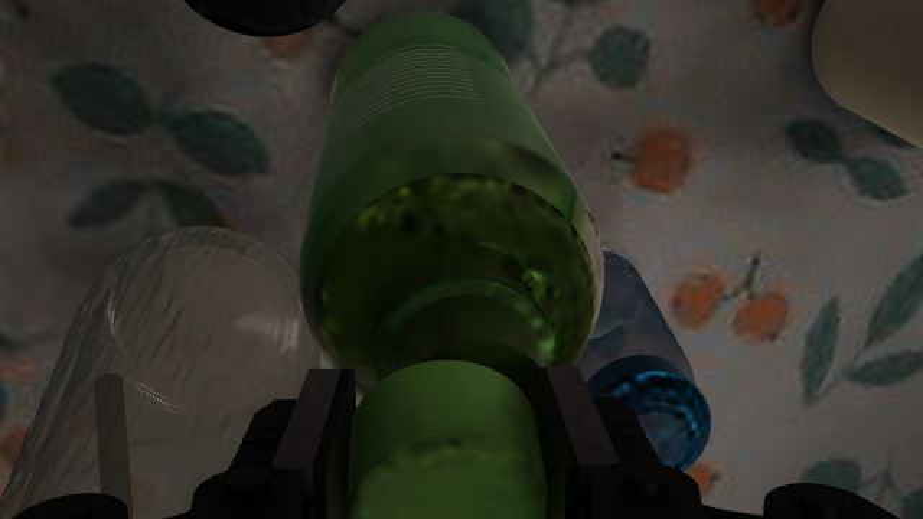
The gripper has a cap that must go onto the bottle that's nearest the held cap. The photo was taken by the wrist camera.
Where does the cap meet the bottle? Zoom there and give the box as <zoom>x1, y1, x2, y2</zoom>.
<zoom>250, 89, 680, 519</zoom>
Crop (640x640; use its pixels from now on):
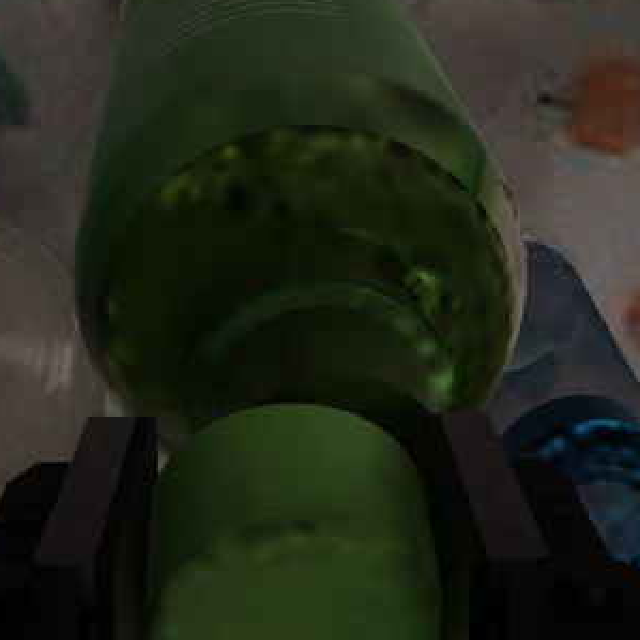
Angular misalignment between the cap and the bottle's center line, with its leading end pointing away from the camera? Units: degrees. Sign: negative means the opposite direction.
-7
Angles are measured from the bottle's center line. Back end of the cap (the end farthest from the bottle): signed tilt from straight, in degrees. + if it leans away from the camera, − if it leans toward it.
7°
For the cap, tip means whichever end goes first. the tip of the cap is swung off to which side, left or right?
right
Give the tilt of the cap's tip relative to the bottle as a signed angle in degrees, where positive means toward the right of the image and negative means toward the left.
+2°
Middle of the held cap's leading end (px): (287, 515)
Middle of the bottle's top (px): (334, 481)
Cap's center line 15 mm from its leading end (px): (294, 617)
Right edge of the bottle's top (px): (454, 465)
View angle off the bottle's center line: 32°
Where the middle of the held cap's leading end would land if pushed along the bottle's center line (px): (284, 485)
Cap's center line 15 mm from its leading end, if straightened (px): (297, 602)
